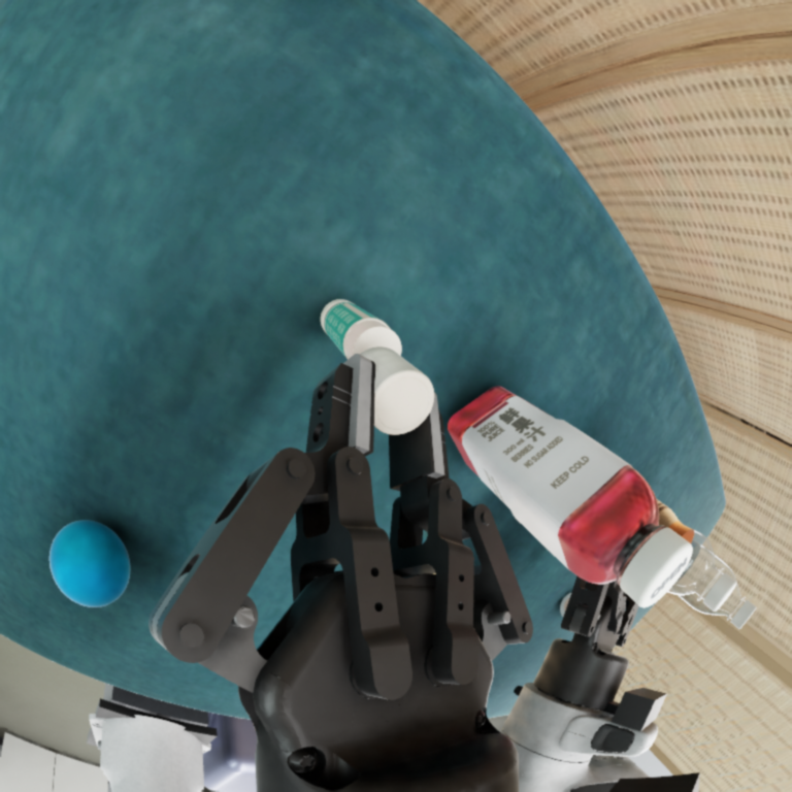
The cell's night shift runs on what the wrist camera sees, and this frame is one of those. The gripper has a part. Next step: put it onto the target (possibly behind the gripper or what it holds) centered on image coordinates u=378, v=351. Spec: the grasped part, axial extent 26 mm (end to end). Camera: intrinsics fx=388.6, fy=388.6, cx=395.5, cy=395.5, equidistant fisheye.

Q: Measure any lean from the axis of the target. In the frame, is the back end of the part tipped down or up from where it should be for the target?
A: down

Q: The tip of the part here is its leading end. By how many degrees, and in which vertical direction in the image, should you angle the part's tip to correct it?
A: 5° down

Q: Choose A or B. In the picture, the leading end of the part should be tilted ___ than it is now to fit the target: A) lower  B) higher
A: A

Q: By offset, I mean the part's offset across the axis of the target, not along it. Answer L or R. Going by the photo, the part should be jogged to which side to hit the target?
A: R

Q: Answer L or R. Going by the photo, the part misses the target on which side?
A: L

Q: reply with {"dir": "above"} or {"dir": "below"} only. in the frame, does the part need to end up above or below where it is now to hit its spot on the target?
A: {"dir": "above"}

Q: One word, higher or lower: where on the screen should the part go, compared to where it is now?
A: higher

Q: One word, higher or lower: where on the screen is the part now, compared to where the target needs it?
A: lower

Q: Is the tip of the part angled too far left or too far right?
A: Too far left

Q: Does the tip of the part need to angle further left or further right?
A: Further right
